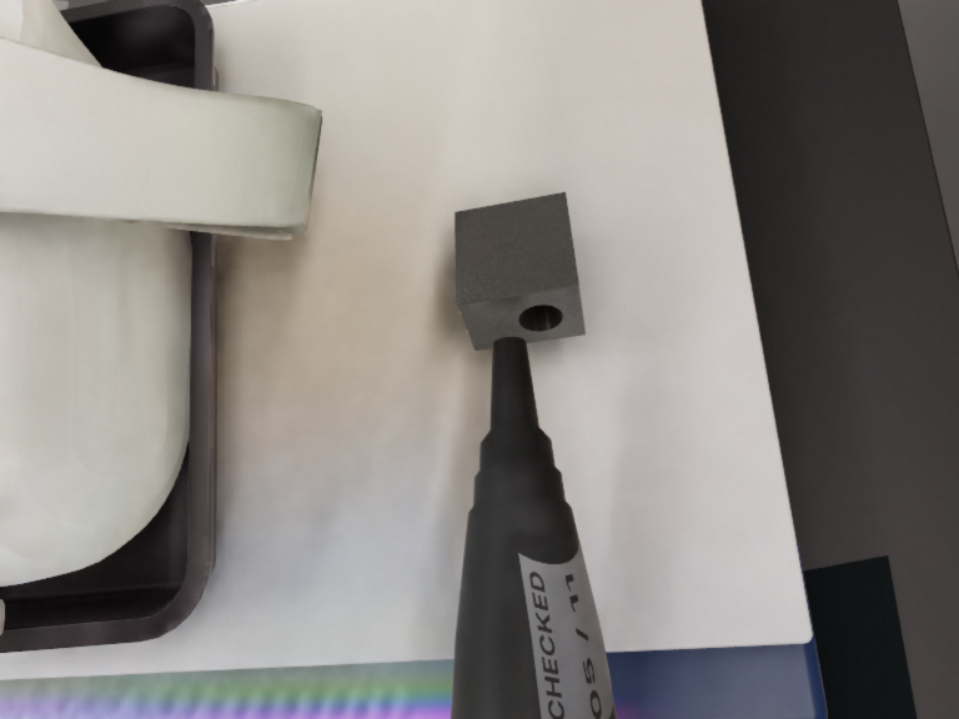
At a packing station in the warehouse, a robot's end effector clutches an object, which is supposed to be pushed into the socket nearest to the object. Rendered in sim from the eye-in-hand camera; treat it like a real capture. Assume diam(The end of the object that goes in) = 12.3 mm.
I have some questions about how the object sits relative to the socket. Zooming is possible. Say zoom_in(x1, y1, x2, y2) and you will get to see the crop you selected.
zoom_in(440, 270, 670, 500)
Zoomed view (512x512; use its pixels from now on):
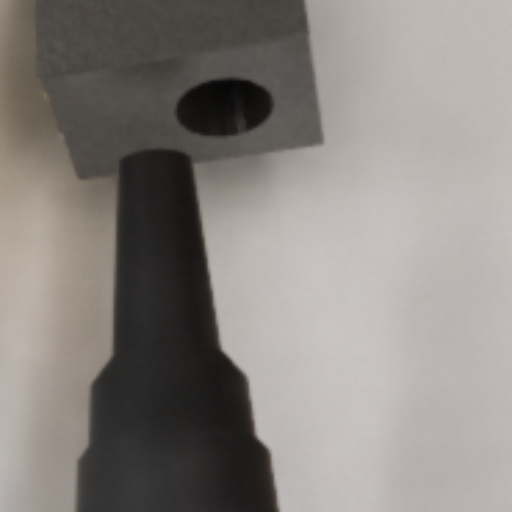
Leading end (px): (154, 162)
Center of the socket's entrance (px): (224, 108)
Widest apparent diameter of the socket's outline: 98 px
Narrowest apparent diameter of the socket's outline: 58 px
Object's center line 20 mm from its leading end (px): (163, 308)
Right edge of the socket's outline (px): (273, 104)
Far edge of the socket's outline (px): (225, 136)
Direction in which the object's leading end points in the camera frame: [-0.04, -0.94, 0.33]
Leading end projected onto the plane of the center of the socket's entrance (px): (150, 100)
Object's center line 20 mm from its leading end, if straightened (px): (163, 294)
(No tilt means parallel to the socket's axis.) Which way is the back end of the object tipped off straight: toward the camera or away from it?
The back end is tipped away from the camera.
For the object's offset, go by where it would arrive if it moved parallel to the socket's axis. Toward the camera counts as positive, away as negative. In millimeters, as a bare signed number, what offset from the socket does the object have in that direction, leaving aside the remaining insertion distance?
3.4
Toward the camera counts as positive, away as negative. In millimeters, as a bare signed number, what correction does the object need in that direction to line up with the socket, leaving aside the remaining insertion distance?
-3.4
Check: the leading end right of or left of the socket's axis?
Left
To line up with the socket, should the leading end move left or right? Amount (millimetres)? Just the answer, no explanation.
Right, 10.0 mm
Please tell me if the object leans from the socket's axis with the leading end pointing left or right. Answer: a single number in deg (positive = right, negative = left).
1
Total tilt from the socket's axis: 14°
